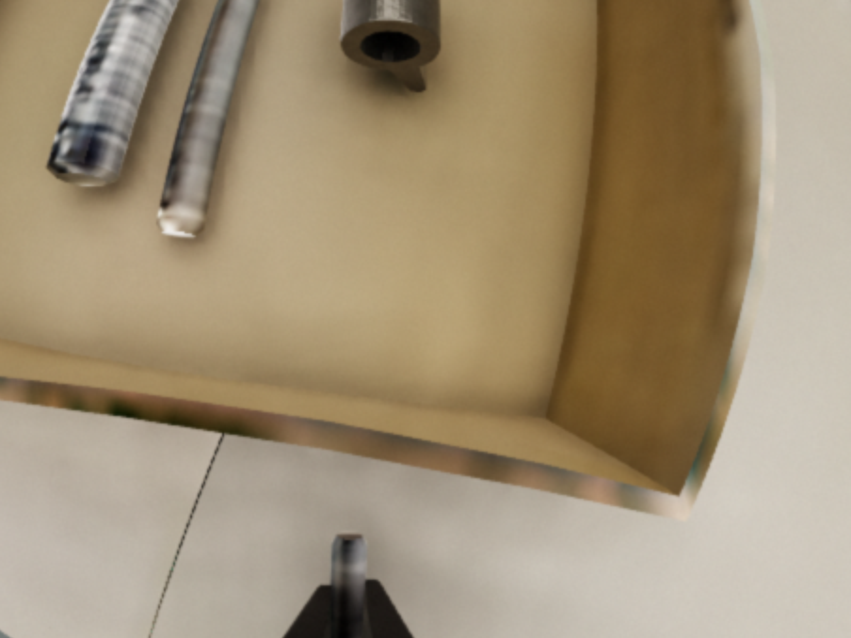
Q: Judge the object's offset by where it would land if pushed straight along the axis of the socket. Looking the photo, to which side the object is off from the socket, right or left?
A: Left

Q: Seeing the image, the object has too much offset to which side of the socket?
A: The left

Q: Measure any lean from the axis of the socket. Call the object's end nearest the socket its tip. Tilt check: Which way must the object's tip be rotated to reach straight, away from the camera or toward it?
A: The tip must be rotated 3.6° toward the camera.
